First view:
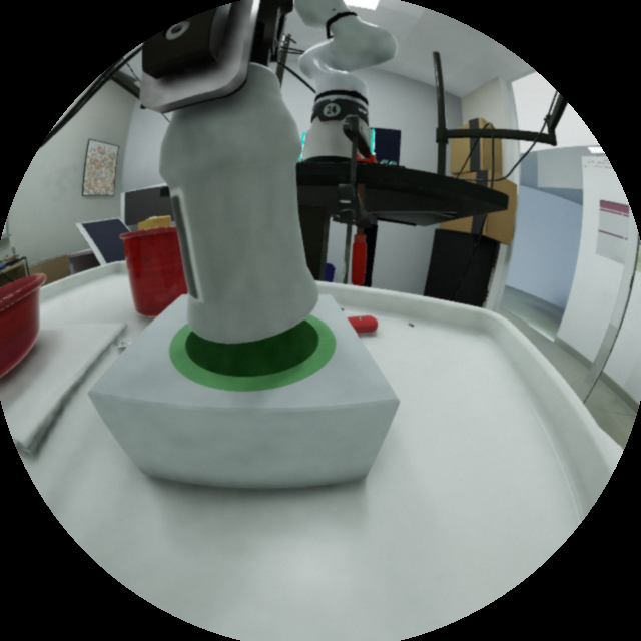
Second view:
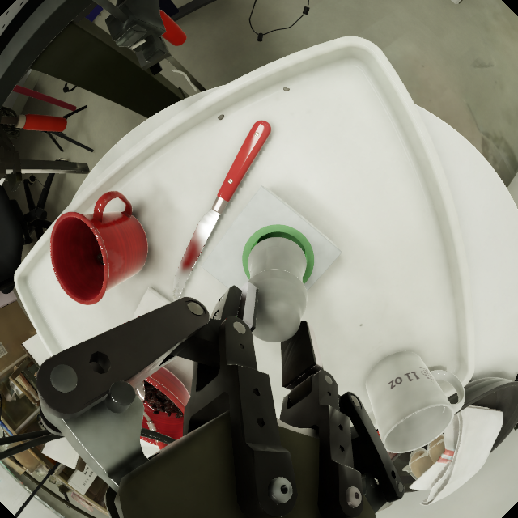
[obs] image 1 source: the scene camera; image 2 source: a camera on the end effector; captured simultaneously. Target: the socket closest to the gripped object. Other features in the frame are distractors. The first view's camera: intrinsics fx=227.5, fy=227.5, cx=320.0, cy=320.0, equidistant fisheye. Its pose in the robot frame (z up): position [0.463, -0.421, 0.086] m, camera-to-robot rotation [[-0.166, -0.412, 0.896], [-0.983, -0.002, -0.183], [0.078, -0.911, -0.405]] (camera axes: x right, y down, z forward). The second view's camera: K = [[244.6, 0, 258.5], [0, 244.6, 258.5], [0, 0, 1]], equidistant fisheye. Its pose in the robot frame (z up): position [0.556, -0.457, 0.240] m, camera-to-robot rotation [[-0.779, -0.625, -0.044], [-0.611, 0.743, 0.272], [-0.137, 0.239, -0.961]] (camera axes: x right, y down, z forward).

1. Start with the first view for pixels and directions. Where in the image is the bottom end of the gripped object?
[252, 301]

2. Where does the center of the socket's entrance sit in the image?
[251, 334]

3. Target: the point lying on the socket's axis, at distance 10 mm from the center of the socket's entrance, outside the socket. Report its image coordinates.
[250, 307]

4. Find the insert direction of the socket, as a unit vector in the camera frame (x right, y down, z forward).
[-0.08, 0.91, 0.40]

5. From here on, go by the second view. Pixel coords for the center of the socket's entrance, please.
[277, 260]

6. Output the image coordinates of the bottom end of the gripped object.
[277, 263]

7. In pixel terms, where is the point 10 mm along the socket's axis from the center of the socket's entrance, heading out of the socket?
[277, 263]

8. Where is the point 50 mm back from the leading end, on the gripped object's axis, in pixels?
[274, 302]

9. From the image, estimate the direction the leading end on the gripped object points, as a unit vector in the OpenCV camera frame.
[0.09, -0.44, 0.89]

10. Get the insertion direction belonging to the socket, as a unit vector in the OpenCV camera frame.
[0.14, -0.24, 0.96]

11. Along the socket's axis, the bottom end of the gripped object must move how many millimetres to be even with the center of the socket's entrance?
12.2 mm

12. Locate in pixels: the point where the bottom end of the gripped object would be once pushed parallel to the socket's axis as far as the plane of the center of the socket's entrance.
[278, 259]

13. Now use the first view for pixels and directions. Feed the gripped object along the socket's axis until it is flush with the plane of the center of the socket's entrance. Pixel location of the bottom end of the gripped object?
[253, 334]

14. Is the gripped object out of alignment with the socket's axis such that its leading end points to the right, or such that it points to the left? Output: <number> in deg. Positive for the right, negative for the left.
9

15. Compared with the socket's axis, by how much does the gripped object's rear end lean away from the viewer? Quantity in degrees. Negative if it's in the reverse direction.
-8

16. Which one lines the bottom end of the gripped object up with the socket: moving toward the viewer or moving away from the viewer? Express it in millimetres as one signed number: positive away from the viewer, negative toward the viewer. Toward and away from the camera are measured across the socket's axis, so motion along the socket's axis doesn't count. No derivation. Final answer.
-0.2
